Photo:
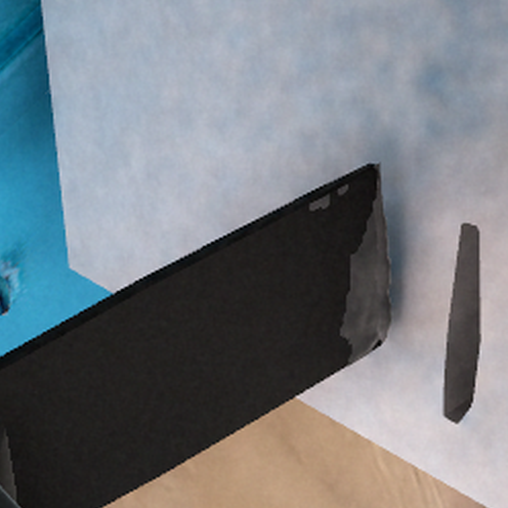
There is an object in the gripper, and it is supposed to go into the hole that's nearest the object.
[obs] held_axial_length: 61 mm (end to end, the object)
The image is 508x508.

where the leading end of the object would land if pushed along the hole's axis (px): (396, 250)
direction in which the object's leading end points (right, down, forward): [0.76, -0.41, 0.51]
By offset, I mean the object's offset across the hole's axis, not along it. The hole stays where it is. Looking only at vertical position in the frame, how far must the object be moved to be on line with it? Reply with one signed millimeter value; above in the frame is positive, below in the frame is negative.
-7 mm
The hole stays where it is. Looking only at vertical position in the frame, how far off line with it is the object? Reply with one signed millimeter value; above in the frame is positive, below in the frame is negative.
+7 mm
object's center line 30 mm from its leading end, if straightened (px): (35, 449)
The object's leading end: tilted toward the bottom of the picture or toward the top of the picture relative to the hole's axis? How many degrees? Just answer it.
0°
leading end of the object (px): (390, 254)
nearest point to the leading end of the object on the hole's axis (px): (458, 333)
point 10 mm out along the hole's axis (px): (363, 392)
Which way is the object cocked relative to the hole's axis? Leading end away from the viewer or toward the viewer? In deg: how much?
toward, 1°
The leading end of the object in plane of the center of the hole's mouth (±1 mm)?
yes
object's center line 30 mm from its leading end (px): (32, 453)
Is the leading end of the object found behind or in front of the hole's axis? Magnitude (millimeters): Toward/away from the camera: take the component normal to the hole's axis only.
behind, 2 mm
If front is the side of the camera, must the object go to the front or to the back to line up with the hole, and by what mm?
To the front, 2 mm.
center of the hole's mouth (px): (464, 329)
